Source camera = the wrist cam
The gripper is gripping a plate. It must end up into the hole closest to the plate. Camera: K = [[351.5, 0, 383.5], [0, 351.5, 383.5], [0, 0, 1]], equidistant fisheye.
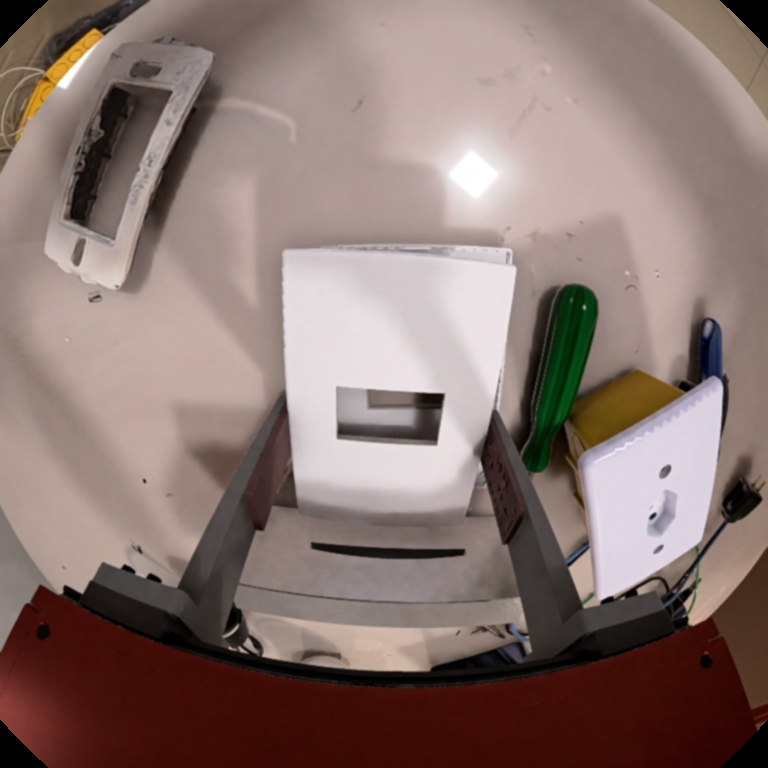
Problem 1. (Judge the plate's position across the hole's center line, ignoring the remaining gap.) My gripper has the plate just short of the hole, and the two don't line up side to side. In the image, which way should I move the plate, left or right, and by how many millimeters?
Right, 5 mm
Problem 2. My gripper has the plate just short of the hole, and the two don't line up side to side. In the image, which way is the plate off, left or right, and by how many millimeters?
Left, 5 mm
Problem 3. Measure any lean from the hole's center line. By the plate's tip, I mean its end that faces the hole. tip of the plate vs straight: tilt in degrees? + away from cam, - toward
+3°
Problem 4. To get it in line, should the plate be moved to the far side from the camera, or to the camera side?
To the camera side, 2 mm.
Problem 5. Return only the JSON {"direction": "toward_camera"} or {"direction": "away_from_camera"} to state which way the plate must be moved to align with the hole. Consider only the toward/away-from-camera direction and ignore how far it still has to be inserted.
{"direction": "toward_camera"}
